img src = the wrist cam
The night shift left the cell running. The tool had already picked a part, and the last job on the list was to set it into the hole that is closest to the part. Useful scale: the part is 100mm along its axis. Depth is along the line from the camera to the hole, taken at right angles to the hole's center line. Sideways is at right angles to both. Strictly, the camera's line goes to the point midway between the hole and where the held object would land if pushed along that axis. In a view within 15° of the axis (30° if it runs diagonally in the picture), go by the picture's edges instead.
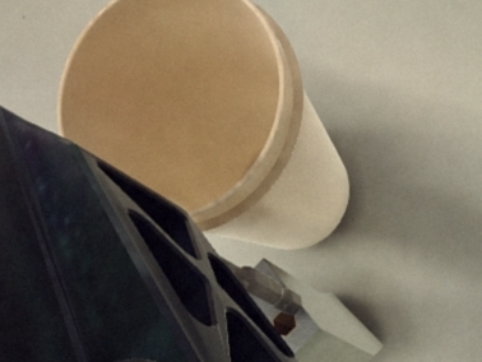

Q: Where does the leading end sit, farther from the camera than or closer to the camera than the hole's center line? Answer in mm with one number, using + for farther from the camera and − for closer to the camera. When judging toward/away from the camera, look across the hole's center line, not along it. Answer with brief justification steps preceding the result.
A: Leading end at [293, 305], hole at [284, 322]
Gap along the axis ≈ 0.5 mm
Pushed straight in, it lands at [294, 305]
Its miss has a component of 1.5 px closer to the camera
Scale that way ≈ 2.84 px/mm
Offset = 1.5 / 2.84 = 0.5 mm
Answer: -0.5
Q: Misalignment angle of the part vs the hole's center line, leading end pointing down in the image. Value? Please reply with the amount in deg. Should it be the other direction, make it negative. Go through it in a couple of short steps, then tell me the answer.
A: Leading end at [293, 305]
20 mm back along its center line: [255, 284]
If it were straight, that would be at [255, 284]
The difference has a component of 0.3 px up in the image
At about 3.81 px/mm, that's 0.3 / 3.81 = 0.1 mm
Its tail end leans asin(0.1 / 20) = 0° that way
Answer: 0
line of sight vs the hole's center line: 34°
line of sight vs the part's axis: 35°
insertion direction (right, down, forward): [0.53, 0.32, 0.79]
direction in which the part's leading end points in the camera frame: [0.53, 0.32, 0.79]
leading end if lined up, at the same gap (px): [283, 322]
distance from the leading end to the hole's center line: 5.8 mm
